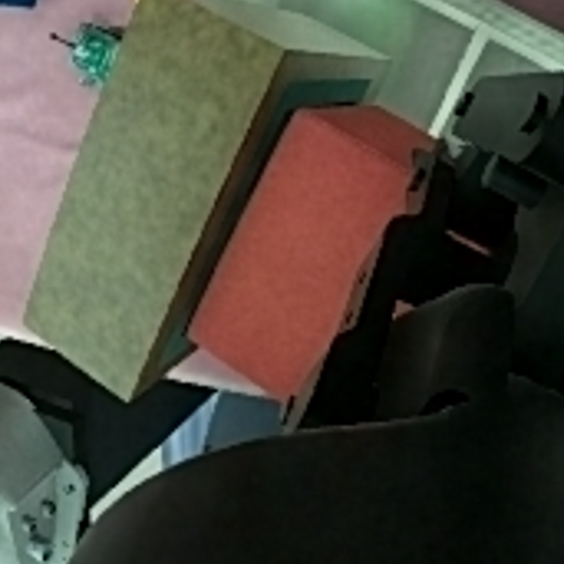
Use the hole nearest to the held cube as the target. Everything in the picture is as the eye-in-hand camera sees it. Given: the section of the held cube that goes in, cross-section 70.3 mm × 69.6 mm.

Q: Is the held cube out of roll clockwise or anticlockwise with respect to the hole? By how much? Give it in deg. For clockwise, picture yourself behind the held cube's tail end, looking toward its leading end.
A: 0°

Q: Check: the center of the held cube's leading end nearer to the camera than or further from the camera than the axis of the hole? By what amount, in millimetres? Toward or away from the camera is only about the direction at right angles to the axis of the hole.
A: Unclear from this view: probably between 19.0 mm nearer and 0.0 mm. A closer look or another angle would help.

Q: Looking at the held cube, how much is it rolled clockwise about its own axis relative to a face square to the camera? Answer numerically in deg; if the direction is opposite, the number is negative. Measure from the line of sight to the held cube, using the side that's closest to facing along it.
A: -19

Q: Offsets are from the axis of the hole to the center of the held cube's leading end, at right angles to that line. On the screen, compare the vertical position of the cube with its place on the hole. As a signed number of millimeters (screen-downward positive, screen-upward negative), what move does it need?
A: +1.6 mm

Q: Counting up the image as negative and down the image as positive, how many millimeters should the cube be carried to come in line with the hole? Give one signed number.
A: +1.6 mm

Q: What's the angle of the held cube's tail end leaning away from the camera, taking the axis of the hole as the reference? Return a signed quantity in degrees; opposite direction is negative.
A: -3

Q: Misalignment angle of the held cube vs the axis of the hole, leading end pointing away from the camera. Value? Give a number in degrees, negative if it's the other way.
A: 3
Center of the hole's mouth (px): (276, 207)
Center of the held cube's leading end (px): (288, 208)
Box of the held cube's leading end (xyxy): [181, 103, 375, 335]
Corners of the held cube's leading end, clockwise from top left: (293, 105), (375, 103), (284, 275), (181, 335)
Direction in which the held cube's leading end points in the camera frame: [-0.83, -0.50, 0.25]
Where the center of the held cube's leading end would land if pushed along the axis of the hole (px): (272, 198)
